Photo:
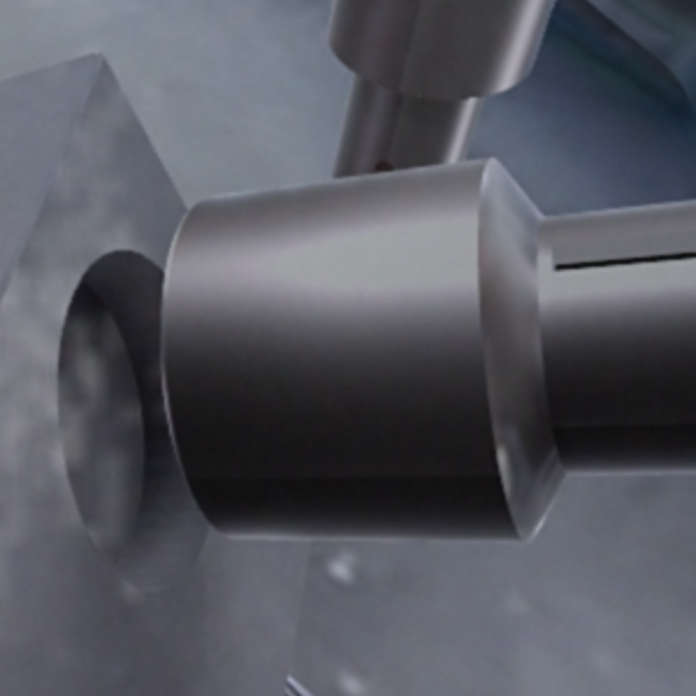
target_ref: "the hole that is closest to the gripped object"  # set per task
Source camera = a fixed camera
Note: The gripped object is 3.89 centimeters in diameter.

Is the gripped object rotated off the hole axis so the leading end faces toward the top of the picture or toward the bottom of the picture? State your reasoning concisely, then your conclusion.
Leading end at (224, 365)
30 mm back along its center line: (508, 348)
If it were straight, that would be at (502, 332)
The difference has a component of 15.7 px toward the bottom of the picture
At about 9.9 px/mm, that's 15.7 / 9.9 = 1.6 mm
Its rear end leans asin(1.6 / 30) = 3° that way, so its leading end points toward the top of the picture
Final answer: Up

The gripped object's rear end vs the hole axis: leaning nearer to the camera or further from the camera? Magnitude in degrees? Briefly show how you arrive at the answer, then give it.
If it were straight, the gripped object would be seen about 67° from end-on
It's seen about 71° from end-on
Its rear end leans 71 - 67 = 4° further from the camera, so its leading end points nearer to the camera
Final answer: 4° further

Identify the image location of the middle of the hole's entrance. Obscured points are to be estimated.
(146, 417)

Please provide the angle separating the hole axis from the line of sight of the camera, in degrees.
63

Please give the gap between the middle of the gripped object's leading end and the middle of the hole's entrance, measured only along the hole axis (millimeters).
10.5

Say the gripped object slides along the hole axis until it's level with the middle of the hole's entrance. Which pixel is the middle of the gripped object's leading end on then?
(143, 375)
